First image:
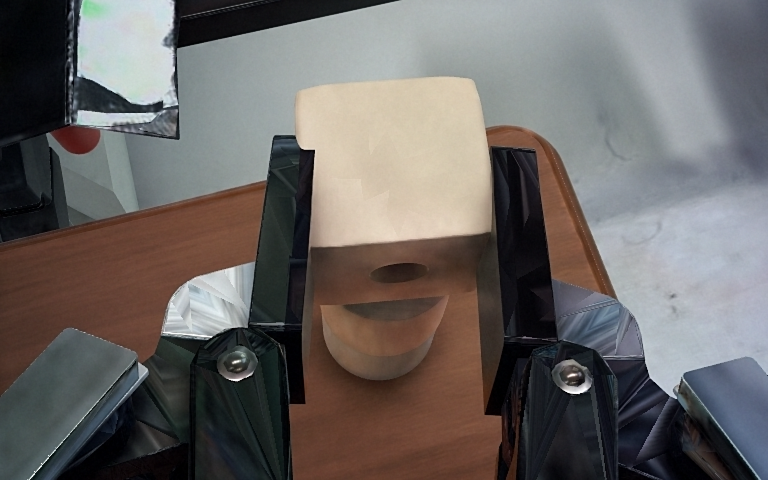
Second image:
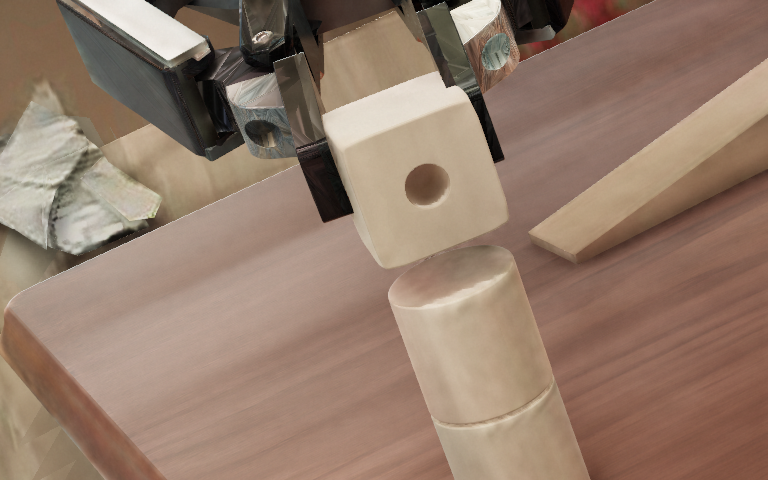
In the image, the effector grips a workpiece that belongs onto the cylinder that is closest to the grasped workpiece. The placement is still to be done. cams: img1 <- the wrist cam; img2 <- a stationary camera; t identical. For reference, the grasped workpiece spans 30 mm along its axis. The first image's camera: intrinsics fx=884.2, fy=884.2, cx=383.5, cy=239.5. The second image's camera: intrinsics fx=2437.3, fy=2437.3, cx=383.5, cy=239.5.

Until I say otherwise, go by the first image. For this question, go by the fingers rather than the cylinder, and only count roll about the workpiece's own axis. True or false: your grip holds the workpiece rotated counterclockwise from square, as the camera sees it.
True
